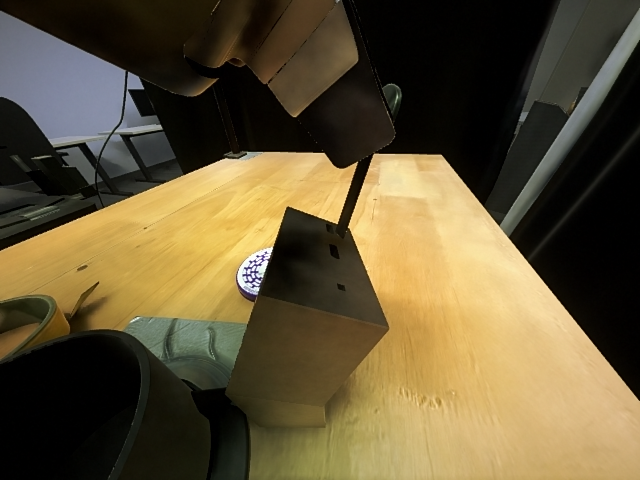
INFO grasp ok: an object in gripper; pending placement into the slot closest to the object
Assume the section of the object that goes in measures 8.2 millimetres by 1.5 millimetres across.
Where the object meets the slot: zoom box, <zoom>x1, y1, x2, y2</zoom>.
<zoom>270, 150, 400, 280</zoom>
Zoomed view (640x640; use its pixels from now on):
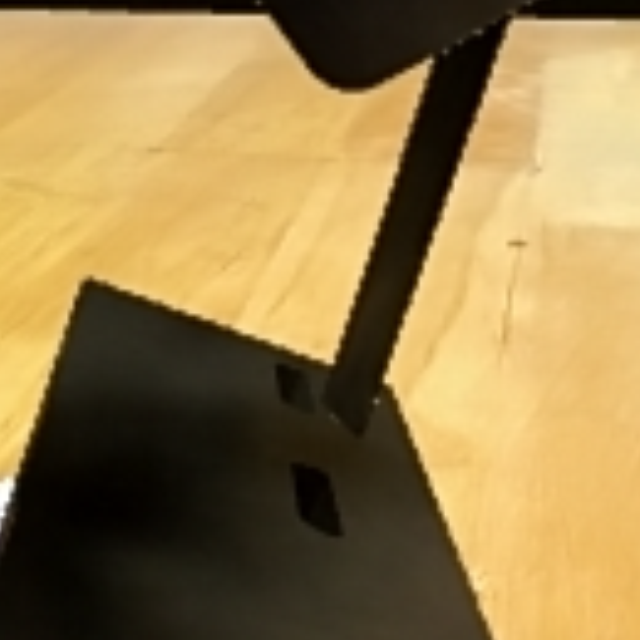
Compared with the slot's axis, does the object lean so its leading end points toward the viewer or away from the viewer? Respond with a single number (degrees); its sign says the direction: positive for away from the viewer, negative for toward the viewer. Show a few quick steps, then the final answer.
If it were straight, the object would be seen about 68° from end-on
It's seen about 79° from end-on
Its rear end leans 79 - 68 = 11° away from the viewer, so its leading end points toward the viewer
Answer: -11
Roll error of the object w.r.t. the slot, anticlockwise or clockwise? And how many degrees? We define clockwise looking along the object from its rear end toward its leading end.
Anticlockwise, 12°
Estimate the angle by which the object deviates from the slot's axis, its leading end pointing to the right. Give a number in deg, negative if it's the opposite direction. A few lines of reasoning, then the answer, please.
Leading end at (338, 423)
20 mm back along its center line: (417, 180)
If it were straight, that would be at (453, 195)
The difference has a component of 39.9 px to the left
At about 13.39 px/mm, that's 39.9 / 13.39 = 3.0 mm
Its rear end leans asin(3.0 / 20) = 9° that way, so its leading end points to the right
Answer: 9
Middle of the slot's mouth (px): (315, 497)
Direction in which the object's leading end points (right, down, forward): [-0.28, 0.93, 0.24]
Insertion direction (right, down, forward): [-0.37, 0.82, 0.44]
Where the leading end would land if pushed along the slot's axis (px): (303, 493)
